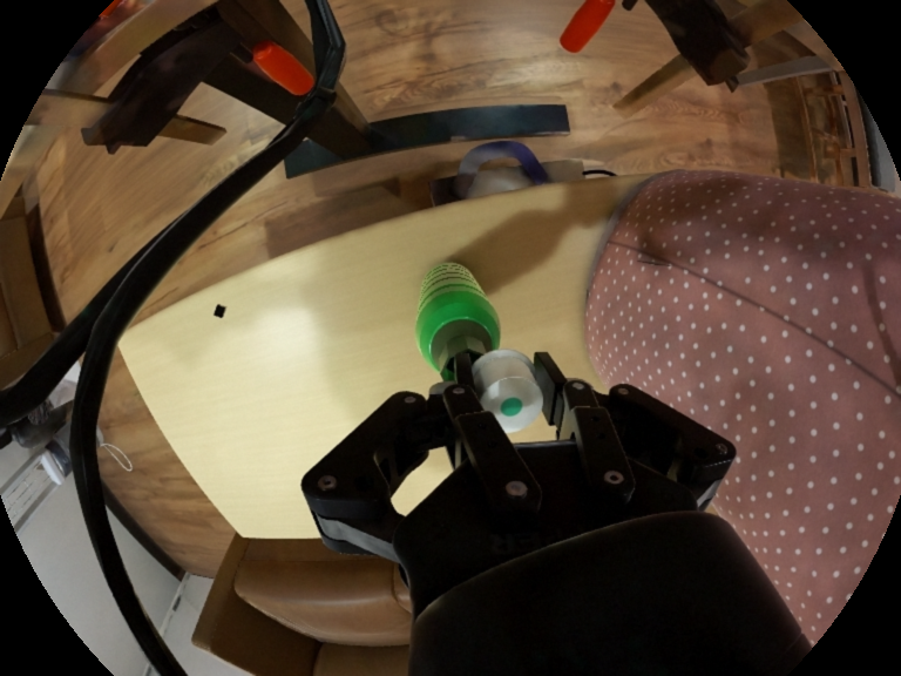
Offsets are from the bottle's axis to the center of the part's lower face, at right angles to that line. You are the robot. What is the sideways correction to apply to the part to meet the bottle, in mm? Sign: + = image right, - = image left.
-15.8 mm
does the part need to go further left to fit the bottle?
yes
